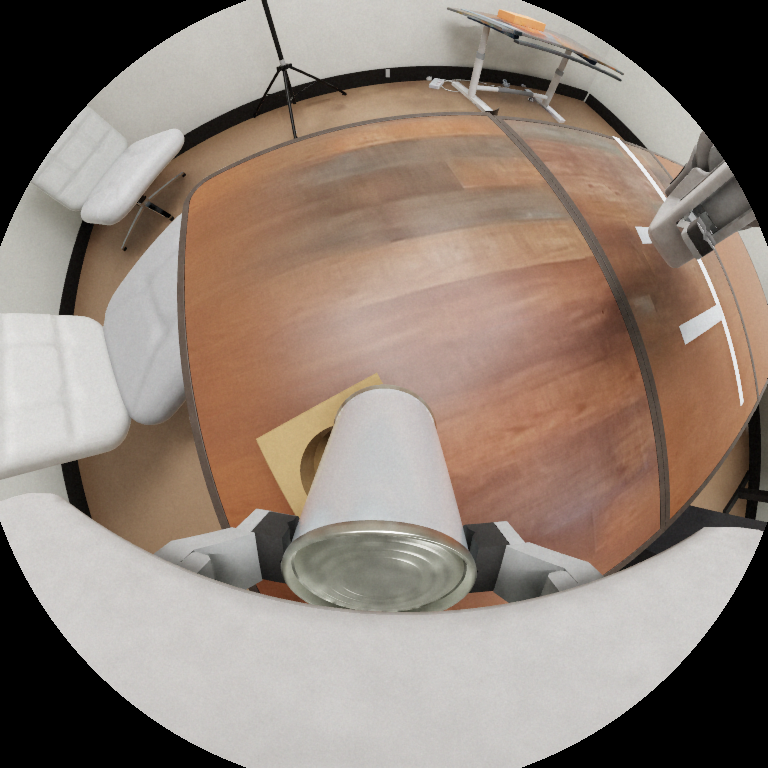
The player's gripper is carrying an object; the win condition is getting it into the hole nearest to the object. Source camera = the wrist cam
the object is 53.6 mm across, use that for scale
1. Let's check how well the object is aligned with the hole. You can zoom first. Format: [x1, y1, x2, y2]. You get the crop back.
[160, 180, 630, 650]
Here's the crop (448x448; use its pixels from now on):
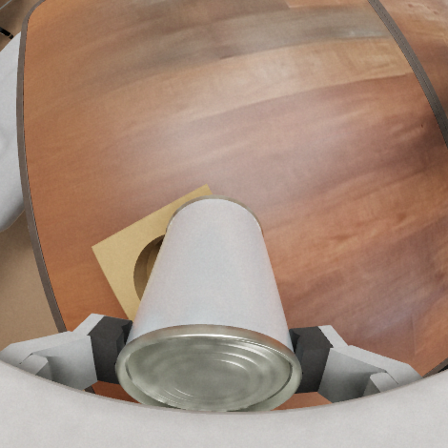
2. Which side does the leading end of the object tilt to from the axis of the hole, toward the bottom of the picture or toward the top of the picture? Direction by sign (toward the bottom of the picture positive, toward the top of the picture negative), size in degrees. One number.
-27
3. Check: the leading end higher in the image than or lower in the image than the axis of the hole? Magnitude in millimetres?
Higher, 25.1 mm
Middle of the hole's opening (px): (179, 280)
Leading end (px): (214, 240)
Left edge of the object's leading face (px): (165, 239)
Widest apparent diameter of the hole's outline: 96 px
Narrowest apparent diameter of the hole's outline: 91 px
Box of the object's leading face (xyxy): [165, 194, 262, 278]
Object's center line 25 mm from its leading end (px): (213, 267)
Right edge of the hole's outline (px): (228, 280)
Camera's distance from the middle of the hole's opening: 16.4 cm
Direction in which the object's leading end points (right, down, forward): [0.02, -0.34, 0.94]
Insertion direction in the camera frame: [0.02, 0.12, 0.99]
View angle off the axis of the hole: 14 deg
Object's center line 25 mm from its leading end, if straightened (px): (213, 243)
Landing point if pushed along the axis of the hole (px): (214, 239)
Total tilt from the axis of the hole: 27 deg
